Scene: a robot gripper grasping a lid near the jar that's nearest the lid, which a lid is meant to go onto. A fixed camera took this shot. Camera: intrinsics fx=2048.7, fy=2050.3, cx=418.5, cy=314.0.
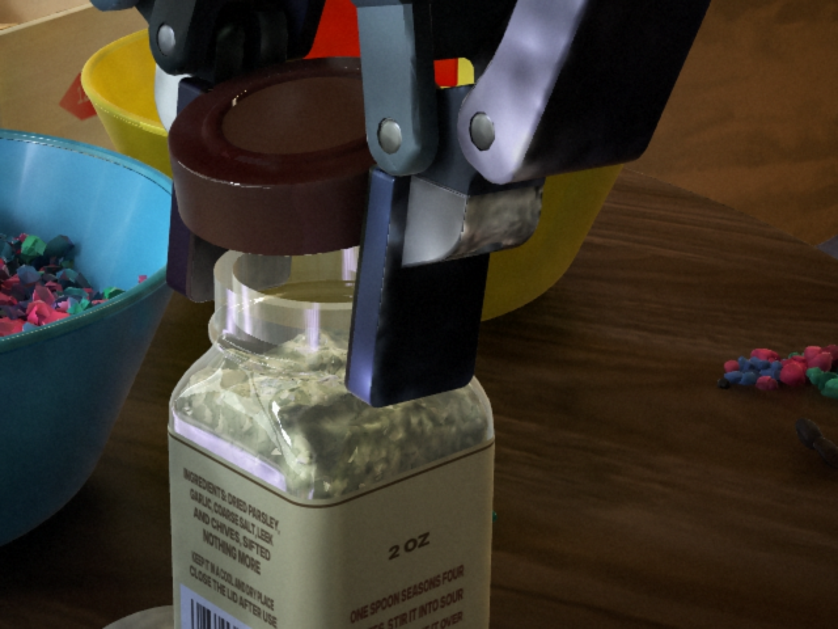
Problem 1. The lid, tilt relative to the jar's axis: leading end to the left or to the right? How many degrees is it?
Right, 8 deg

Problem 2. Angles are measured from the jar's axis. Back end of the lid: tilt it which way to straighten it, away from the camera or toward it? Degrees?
Away from the camera, 10°

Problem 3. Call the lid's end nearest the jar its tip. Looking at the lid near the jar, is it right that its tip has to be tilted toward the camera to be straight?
Yes

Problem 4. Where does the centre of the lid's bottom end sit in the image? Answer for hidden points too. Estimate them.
[317, 185]

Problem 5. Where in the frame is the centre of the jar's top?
[331, 267]

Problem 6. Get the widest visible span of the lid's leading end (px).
281 px

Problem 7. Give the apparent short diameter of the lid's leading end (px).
131 px

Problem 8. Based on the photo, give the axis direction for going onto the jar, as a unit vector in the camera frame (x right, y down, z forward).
[-0.01, 0.93, 0.36]

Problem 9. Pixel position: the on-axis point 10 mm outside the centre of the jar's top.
[330, 208]

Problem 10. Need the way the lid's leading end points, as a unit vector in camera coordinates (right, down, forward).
[0.12, 0.84, 0.52]

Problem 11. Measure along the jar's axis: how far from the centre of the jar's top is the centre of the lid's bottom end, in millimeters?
14 mm

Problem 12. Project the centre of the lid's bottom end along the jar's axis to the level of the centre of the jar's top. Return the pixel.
[318, 267]

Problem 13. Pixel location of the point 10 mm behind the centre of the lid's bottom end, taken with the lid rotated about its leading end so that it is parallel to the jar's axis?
[317, 124]

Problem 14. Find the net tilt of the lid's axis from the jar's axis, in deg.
13 deg
